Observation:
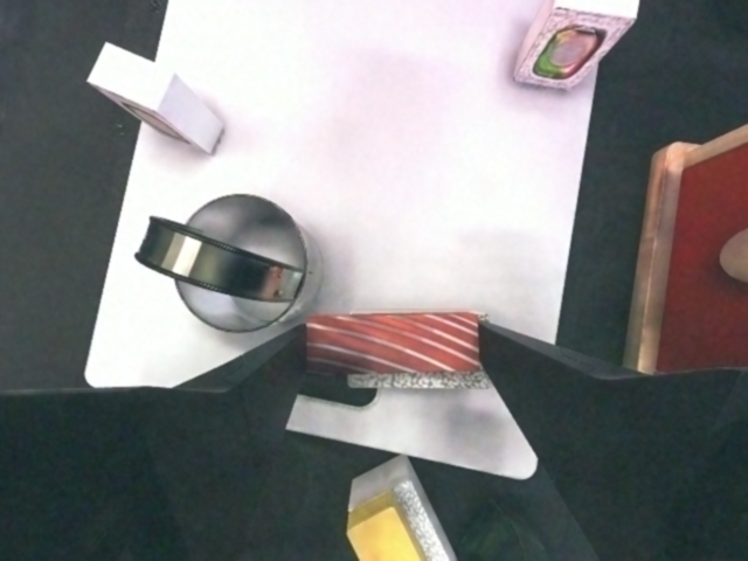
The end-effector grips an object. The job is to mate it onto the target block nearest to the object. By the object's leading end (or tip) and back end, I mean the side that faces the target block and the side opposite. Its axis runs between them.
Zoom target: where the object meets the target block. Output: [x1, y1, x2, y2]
[240, 180, 620, 560]
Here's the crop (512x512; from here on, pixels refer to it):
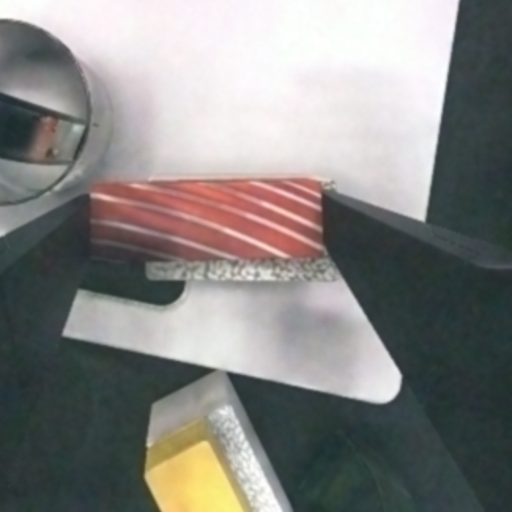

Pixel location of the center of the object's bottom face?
(204, 214)

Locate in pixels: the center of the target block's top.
(240, 230)

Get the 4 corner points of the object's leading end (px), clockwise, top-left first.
(96, 180), (308, 177), (310, 247), (97, 253)

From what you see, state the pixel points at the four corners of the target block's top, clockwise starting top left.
(144, 178), (338, 178), (340, 283), (143, 281)

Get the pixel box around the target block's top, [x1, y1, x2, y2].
[143, 178, 340, 283]

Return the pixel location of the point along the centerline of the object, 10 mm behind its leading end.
(208, 220)

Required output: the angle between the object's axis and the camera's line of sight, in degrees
13°

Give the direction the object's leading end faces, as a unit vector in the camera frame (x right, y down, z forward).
[-0.05, 0.05, 1.00]

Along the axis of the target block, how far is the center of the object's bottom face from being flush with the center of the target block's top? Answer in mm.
5.3 mm

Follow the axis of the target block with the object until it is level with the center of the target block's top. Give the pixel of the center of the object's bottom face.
(204, 211)

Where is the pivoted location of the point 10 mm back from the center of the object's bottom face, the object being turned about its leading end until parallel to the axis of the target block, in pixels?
(205, 220)

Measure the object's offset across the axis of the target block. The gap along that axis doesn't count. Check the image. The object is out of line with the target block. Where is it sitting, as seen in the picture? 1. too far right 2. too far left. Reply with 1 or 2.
2

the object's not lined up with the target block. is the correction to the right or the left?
to the right

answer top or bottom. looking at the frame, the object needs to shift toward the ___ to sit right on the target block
bottom

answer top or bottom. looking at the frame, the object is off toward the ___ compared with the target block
top
